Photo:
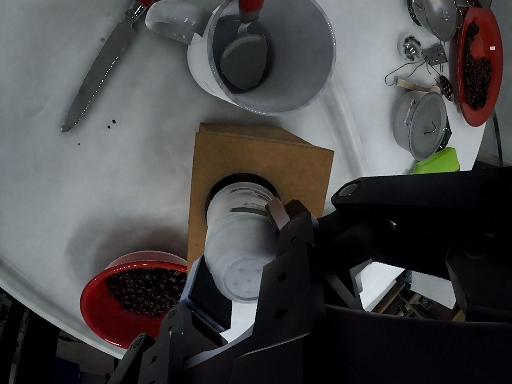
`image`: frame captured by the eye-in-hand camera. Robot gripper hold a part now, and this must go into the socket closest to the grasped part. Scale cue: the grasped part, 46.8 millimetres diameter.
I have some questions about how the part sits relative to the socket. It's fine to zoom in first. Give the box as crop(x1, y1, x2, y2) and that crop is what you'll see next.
crop(120, 120, 310, 310)
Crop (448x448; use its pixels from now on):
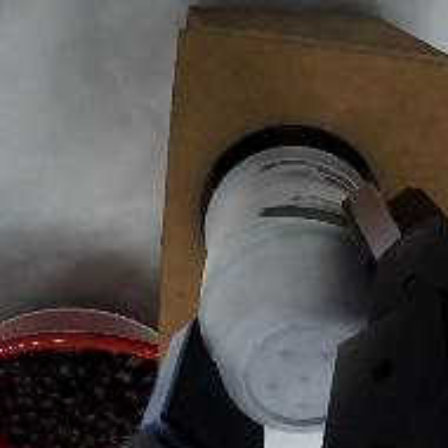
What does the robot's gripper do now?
Move the part 4.1 mm nearer to the camera. Then slide it straight in.
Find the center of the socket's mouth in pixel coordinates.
(291, 216)
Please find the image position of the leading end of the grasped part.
(292, 231)
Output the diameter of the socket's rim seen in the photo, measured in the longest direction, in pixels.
184 px
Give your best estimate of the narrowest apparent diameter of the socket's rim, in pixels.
174 px
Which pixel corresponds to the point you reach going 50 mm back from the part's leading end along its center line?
(299, 315)
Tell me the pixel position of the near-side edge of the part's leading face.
(289, 145)
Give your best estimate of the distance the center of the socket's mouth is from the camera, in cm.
16.2 cm
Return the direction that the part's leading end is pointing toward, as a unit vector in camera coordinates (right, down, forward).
[-0.07, -0.22, 0.97]
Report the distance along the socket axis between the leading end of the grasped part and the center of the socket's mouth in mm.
0.7 mm
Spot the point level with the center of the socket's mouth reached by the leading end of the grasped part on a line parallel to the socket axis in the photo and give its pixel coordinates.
(292, 230)
